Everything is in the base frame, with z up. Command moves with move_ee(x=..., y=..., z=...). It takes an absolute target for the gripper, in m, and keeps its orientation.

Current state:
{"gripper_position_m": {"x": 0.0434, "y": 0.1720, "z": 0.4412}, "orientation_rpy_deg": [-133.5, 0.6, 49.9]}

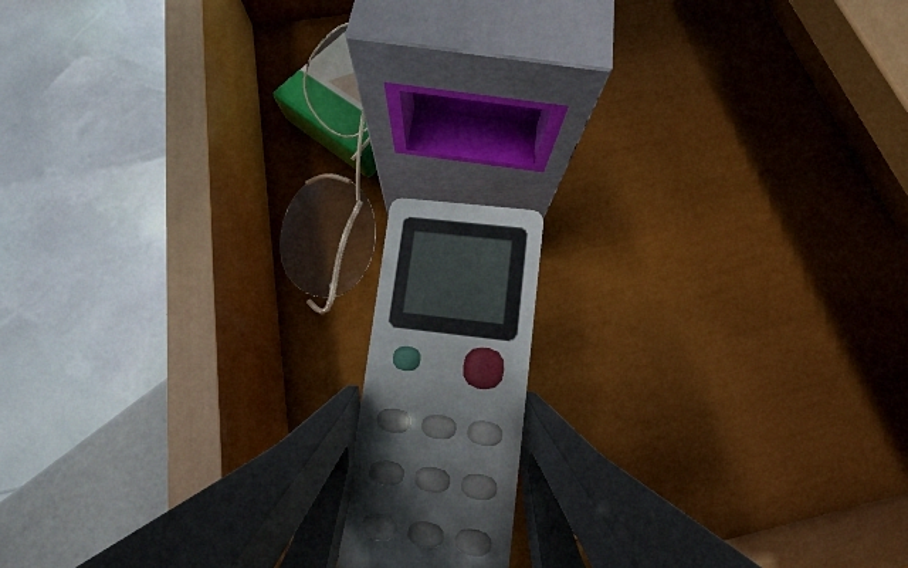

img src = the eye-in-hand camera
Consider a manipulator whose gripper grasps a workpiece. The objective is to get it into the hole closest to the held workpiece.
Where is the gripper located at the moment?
{"x": 0.0434, "y": 0.1720, "z": 0.4412}
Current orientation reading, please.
[-133.5, 0.6, 49.9]
